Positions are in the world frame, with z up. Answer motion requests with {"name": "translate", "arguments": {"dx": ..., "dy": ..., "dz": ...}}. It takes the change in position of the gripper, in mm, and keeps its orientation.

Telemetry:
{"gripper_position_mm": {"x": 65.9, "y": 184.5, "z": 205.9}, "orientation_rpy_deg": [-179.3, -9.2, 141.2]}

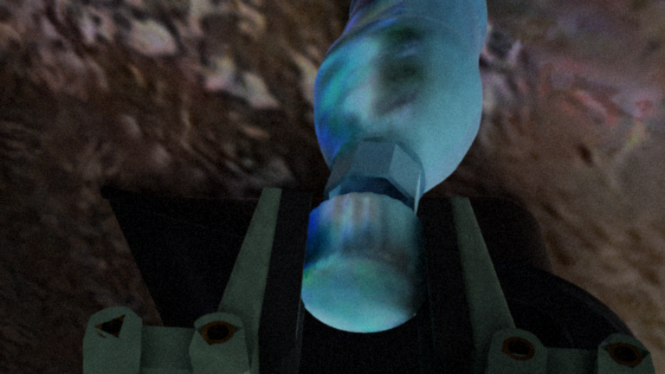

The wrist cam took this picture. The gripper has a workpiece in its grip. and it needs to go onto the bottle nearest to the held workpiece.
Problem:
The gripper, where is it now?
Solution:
{"x": 65.9, "y": 184.5, "z": 205.9}
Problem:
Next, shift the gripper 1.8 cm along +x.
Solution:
{"name": "translate", "arguments": {"dx": 18.0, "dy": 0.0, "dz": 0.0}}
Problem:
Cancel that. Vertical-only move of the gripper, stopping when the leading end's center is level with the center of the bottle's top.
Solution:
{"name": "translate", "arguments": {"dx": 0.0, "dy": 0.0, "dz": -13.9}}
